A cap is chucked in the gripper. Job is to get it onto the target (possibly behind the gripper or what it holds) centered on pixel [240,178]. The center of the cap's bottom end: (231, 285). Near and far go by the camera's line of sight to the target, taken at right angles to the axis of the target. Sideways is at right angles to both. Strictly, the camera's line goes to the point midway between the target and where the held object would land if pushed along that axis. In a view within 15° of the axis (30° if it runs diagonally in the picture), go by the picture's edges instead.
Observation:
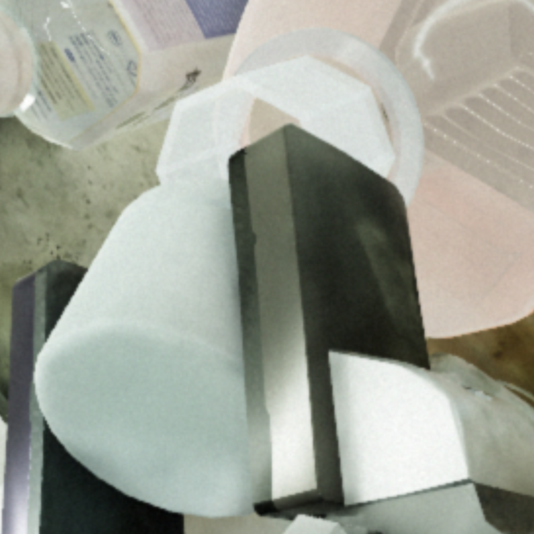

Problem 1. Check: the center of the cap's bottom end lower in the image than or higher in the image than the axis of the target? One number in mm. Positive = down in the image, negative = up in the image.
11.0
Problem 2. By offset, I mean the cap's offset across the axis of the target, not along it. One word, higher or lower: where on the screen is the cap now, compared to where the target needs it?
lower
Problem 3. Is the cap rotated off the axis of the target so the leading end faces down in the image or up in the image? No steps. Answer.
Up
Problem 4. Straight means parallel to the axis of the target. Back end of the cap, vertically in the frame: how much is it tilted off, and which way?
23°, down
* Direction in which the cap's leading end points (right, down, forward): [0.30, -0.65, 0.70]
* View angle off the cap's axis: 45 deg
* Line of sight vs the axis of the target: 34 deg
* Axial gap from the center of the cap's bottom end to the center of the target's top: 11.6 mm
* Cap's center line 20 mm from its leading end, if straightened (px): (133, 349)
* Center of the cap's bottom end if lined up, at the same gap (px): (191, 202)
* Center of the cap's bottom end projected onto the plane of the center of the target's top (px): (277, 256)
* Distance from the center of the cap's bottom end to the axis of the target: 11.1 mm
